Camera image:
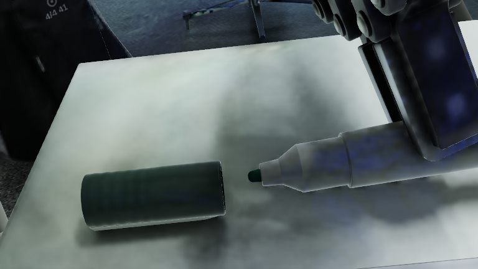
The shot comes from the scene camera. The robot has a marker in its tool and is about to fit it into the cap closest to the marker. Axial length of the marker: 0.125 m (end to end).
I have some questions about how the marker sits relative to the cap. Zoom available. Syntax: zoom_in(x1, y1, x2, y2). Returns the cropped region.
zoom_in(190, 110, 330, 250)
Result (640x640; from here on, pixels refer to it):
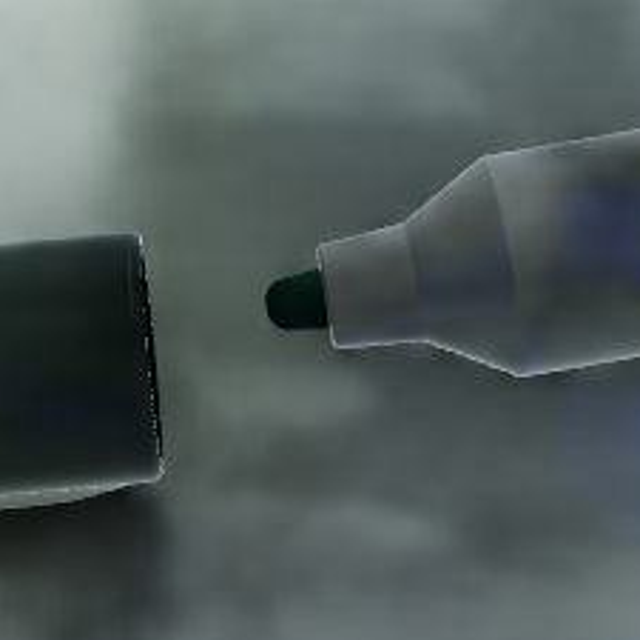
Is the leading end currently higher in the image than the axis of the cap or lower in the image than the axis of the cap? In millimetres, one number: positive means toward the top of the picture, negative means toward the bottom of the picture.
+2.4
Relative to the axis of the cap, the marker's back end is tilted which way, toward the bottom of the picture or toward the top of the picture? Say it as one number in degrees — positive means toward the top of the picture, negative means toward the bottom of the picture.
+4.0
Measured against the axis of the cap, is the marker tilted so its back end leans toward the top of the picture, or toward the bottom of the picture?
Up
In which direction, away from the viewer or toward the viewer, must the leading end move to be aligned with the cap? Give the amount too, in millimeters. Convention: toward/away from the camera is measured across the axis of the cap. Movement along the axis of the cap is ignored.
Hard to tell from this view: somewhere between 13.0 mm toward and 11.0 mm away. A closer look or another angle would help.
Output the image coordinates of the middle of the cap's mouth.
x=151, y=354
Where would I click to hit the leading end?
x=266, y=307
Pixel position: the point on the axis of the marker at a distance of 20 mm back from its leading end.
x=558, y=256
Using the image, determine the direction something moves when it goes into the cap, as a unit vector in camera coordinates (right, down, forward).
[-0.99, 0.10, -0.01]
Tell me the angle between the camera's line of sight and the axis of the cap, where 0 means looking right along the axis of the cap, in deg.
88.1 deg
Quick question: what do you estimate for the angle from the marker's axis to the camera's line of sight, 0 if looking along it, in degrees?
89.8 deg
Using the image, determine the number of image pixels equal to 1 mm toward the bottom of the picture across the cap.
14.8
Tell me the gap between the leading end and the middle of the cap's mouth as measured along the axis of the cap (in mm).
8.1 mm
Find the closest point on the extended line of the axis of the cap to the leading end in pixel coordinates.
x=269, y=342
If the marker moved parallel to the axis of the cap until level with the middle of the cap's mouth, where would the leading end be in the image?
x=146, y=319
